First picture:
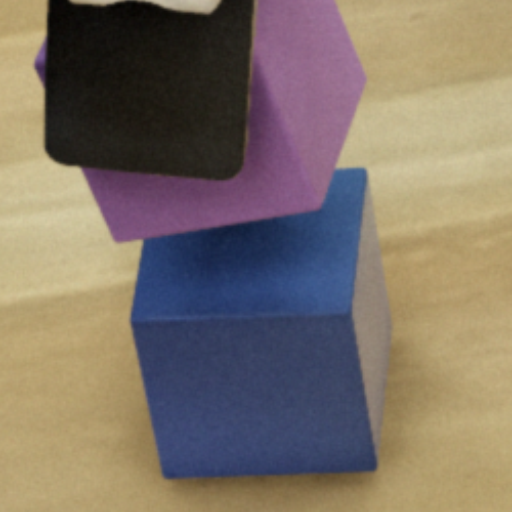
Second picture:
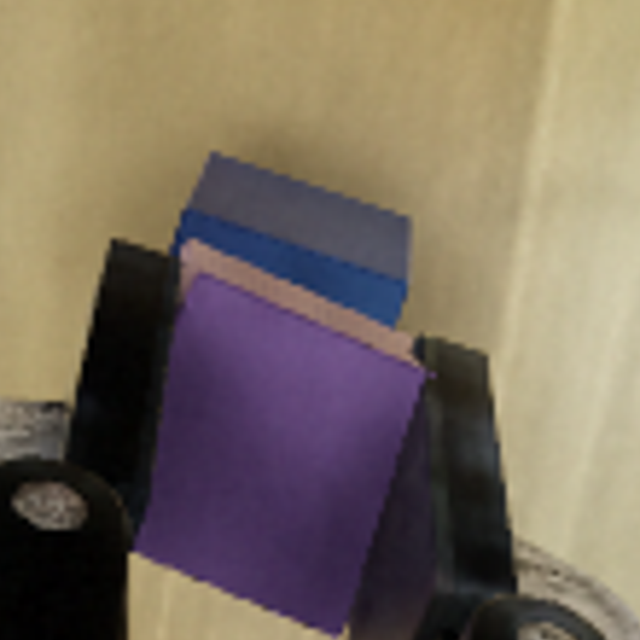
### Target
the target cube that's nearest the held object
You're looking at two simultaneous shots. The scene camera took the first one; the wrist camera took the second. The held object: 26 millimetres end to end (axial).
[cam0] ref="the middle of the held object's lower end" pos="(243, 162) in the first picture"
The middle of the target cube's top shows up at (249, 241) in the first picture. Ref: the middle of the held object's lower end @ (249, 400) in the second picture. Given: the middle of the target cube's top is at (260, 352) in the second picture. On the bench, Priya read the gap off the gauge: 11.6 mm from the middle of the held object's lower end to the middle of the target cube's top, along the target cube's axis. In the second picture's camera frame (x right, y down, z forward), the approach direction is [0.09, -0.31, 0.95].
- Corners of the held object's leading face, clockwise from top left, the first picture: (168, 115), (369, 79), (322, 212), (114, 246)
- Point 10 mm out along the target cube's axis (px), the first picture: (237, 174)
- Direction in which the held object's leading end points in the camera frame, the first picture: [0.35, 0.79, 0.51]
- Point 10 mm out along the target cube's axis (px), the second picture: (251, 386)
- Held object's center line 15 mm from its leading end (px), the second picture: (261, 433)
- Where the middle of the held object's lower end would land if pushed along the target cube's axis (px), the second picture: (259, 360)
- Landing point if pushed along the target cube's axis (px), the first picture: (257, 239)
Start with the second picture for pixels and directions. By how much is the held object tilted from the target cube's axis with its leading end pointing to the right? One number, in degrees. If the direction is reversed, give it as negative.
-7
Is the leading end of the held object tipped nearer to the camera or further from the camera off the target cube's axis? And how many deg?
13° further
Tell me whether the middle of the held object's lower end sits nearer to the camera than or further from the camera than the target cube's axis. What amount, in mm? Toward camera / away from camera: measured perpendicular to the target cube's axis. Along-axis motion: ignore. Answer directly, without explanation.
0.9 mm further
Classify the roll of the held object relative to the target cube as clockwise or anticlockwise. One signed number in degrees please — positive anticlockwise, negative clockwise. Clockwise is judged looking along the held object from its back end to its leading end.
-7
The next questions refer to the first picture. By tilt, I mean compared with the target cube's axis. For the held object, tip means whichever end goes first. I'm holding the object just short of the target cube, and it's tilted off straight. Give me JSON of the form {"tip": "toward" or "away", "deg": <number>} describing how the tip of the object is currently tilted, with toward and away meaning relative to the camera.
{"tip": "toward", "deg": 8}
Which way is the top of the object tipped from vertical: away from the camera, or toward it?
away
